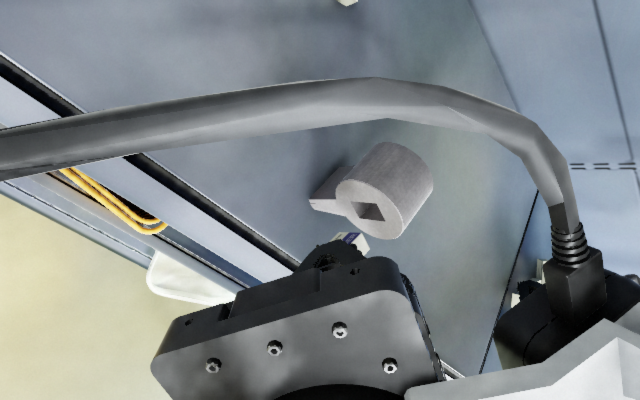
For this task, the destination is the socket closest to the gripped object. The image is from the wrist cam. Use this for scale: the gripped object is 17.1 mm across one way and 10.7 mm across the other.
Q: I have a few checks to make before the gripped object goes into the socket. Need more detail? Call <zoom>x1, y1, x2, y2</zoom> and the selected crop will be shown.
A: <zoom>330, 170, 430, 270</zoom>
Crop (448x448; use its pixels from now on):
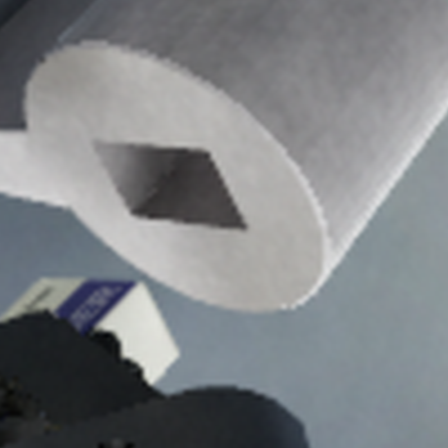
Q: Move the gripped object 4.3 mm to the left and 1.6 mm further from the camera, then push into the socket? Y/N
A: No. Tilt the gripped object's back end 5 deg to the right and 6 deg further from the camera, pivoting on its leading end. Twist it 6 deg clockwise, as seen from its back end. Then make that move, and push it straight in.
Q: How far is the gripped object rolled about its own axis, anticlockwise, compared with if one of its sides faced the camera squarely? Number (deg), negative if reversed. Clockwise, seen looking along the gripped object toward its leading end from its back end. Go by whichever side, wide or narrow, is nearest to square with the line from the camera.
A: -31
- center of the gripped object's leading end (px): (109, 314)
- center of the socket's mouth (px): (167, 184)
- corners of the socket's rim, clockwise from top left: (88, 139), (208, 150), (250, 231), (131, 216)
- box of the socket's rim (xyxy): [88, 139, 250, 231]
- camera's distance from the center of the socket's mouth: 21.7 cm
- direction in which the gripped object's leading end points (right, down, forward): [0.63, -0.54, 0.55]
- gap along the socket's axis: 19.8 mm
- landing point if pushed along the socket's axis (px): (199, 201)
